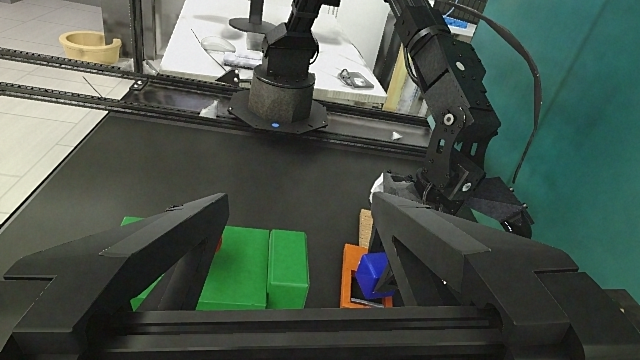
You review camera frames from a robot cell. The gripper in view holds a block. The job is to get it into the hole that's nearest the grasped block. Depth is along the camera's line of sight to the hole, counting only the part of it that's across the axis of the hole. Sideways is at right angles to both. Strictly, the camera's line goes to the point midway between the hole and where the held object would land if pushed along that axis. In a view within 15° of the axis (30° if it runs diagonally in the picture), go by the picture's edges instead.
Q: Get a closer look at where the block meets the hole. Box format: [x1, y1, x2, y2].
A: [340, 230, 440, 330]
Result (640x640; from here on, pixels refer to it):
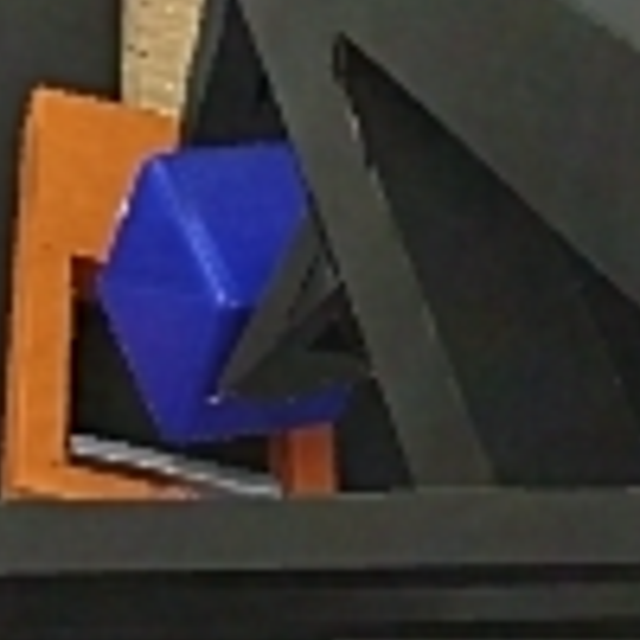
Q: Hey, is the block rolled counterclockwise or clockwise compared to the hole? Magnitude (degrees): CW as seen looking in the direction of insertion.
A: counterclockwise, 22°
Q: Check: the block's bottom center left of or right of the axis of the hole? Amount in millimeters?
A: right, 4.9 mm
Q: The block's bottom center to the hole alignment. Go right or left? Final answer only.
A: left
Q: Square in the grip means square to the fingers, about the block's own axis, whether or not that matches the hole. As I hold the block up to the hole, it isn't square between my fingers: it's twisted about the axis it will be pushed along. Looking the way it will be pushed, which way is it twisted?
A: Counterclockwise
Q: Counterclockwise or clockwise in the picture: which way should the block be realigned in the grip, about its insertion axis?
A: clockwise
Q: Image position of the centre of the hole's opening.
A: [178, 376]
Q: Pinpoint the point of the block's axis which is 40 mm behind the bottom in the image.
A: [271, 218]
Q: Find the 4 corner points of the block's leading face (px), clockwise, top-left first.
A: [91, 290], [257, 275], [336, 429], [163, 449]
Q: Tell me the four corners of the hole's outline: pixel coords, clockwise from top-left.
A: [72, 252], [282, 296], [293, 512], [64, 464]
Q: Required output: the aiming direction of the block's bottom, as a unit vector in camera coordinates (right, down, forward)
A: [-0.21, 0.81, 0.55]
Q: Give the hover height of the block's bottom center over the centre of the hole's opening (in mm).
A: 5.2 mm
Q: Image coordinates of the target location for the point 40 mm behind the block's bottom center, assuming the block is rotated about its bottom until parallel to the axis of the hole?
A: [268, 217]
